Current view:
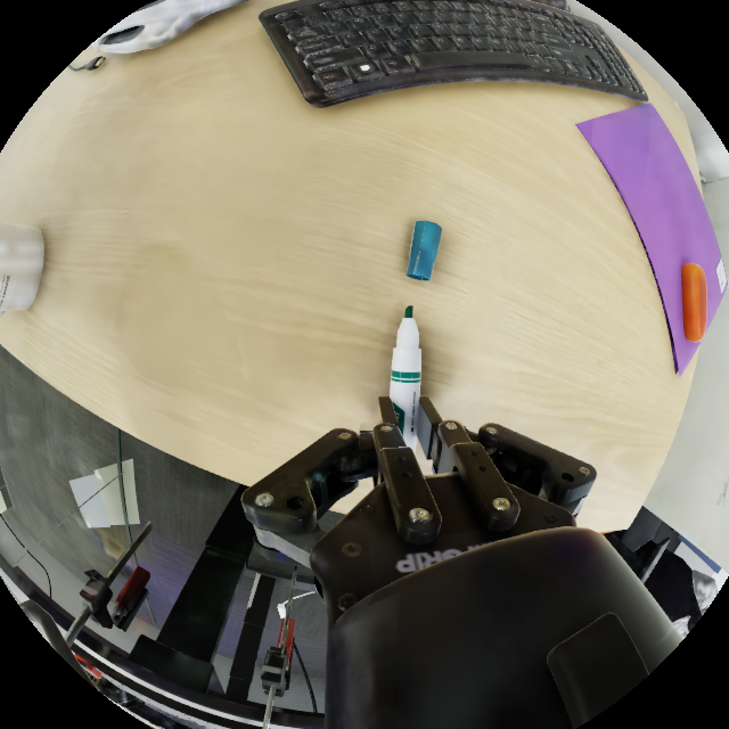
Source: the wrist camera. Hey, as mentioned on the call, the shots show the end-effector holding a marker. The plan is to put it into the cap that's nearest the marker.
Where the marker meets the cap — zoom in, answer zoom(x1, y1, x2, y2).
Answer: zoom(350, 230, 470, 350)
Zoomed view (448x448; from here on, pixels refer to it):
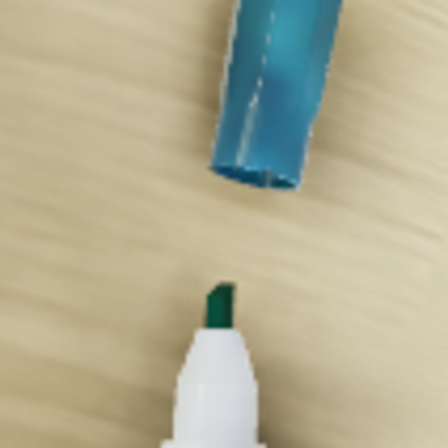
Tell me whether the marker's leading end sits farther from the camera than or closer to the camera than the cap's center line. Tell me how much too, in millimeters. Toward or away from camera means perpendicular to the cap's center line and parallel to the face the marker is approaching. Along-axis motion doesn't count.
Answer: Unclear from this view: somewhere between 10.0 mm closer and 5.0 mm farther. A closer look or another angle would help.
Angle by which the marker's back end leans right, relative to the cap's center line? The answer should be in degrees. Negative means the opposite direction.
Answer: 10
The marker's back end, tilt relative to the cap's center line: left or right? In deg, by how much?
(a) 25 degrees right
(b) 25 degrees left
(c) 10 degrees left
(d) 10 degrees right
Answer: d
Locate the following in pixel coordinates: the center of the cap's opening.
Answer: (254, 178)
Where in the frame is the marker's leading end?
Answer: (223, 281)
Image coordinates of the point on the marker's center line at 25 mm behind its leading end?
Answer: (216, 446)
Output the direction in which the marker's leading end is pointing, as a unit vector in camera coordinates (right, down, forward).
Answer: [0.04, -0.99, -0.12]
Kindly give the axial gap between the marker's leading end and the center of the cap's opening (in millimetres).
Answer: 17.0 mm
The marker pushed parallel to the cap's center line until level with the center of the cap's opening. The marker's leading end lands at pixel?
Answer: (244, 174)
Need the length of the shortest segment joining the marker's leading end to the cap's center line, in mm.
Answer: 2.4 mm
